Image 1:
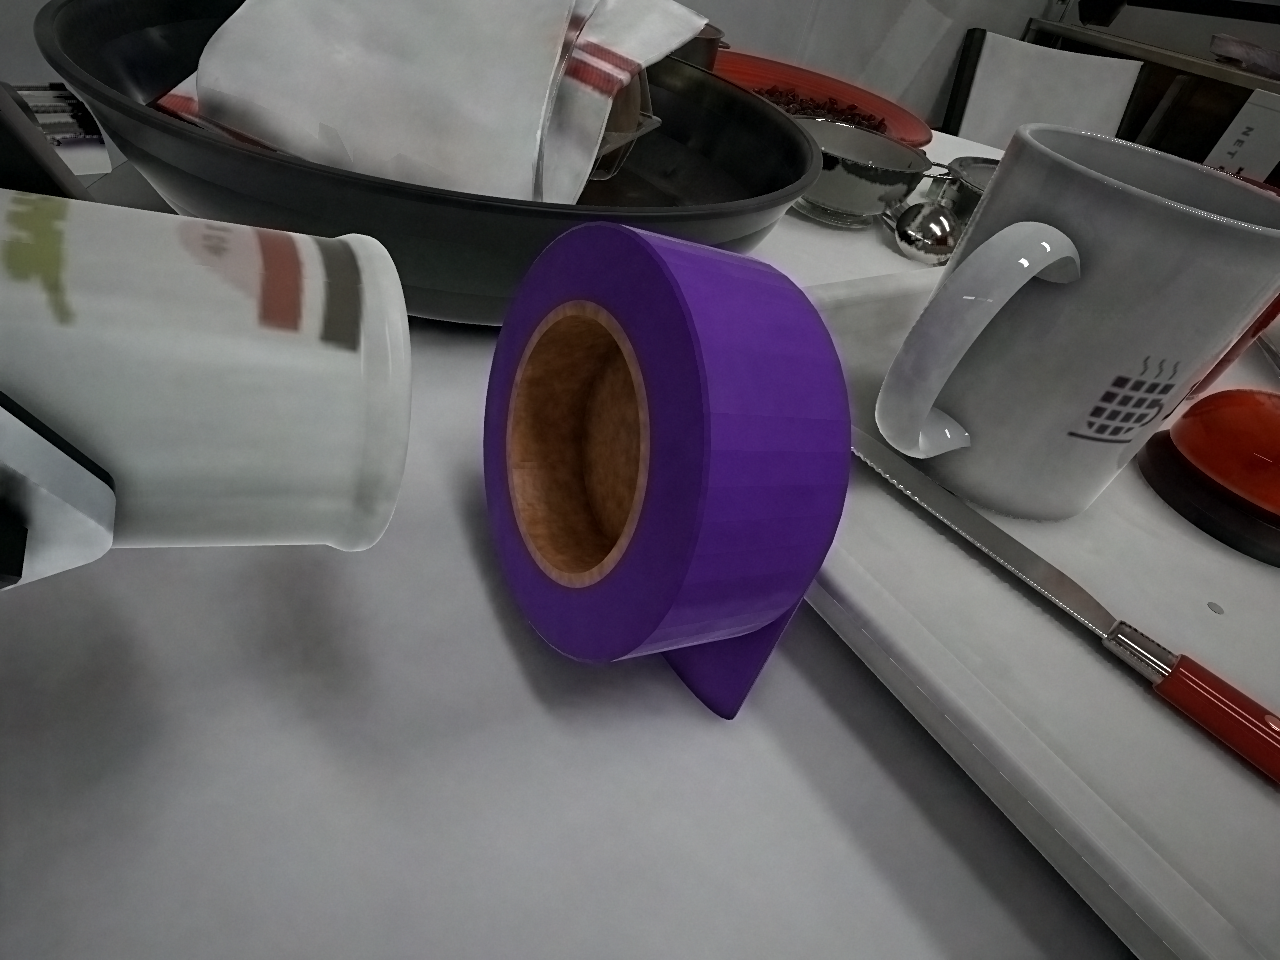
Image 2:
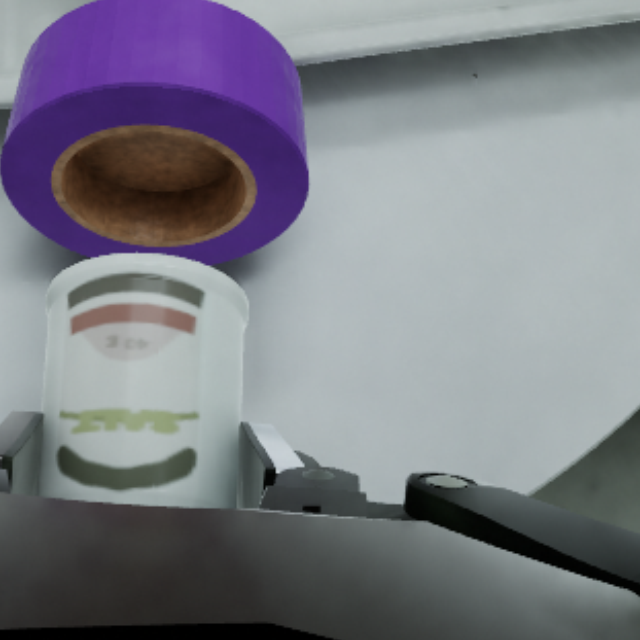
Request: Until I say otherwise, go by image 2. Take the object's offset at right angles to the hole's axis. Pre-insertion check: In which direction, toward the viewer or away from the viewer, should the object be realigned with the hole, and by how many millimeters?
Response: Away from the viewer, 10.1 mm

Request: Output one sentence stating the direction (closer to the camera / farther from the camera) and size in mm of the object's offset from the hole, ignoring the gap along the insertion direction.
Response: The object is 10.1 mm closer to the camera.

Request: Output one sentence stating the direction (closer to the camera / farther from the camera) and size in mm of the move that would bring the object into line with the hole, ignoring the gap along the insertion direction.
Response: Move it 10.1 mm farther from the camera.
